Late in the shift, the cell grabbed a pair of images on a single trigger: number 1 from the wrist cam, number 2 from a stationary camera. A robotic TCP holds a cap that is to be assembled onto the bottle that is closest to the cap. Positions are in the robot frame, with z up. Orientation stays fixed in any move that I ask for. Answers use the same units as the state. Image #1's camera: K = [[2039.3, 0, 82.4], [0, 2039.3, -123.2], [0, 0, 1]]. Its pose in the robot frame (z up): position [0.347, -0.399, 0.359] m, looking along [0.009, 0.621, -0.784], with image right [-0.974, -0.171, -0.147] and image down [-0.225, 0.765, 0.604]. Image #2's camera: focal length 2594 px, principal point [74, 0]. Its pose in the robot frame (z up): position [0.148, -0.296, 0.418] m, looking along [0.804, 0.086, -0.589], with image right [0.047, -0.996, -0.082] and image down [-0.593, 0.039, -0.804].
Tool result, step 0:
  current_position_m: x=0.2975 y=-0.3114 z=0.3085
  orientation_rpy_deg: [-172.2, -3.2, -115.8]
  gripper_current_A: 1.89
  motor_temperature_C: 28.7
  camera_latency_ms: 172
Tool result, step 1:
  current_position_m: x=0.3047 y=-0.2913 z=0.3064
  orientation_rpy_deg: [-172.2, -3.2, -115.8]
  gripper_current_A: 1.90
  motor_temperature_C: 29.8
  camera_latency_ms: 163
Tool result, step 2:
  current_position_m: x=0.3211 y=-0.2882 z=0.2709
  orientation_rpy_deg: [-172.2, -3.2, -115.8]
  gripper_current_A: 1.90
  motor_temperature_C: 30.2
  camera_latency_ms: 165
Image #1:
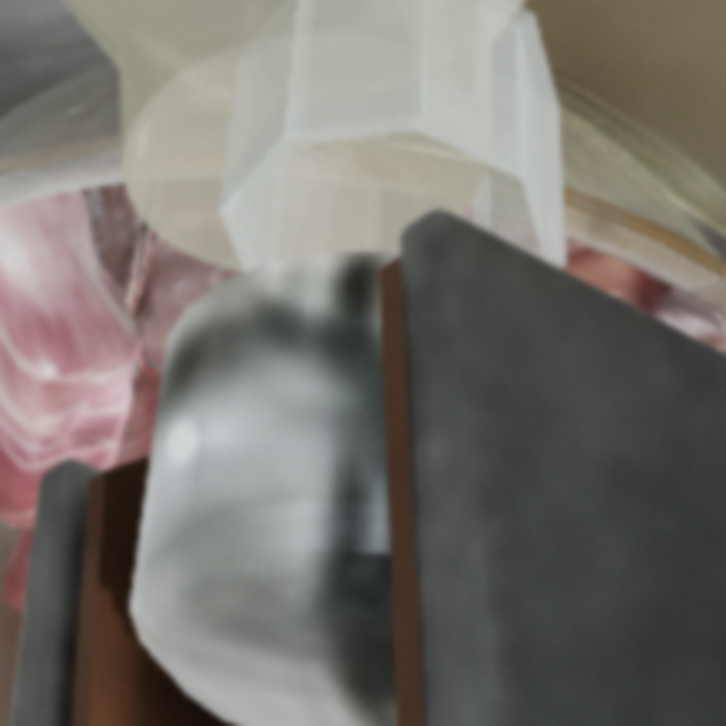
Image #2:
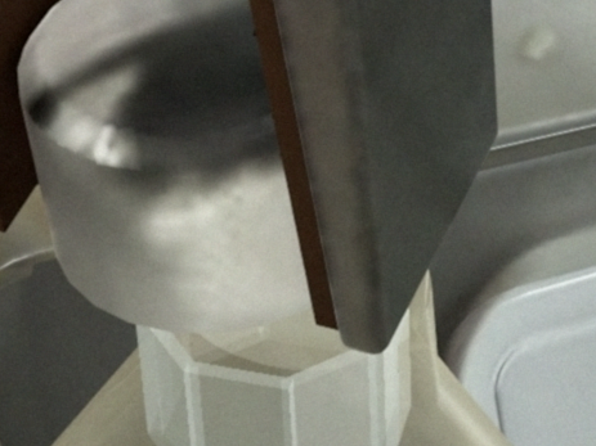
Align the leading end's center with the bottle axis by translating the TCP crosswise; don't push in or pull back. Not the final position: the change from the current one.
x=0.0005 y=-0.0041 z=0.0000
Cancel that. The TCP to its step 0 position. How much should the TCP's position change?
x=-0.0236 y=-0.0232 z=0.0376
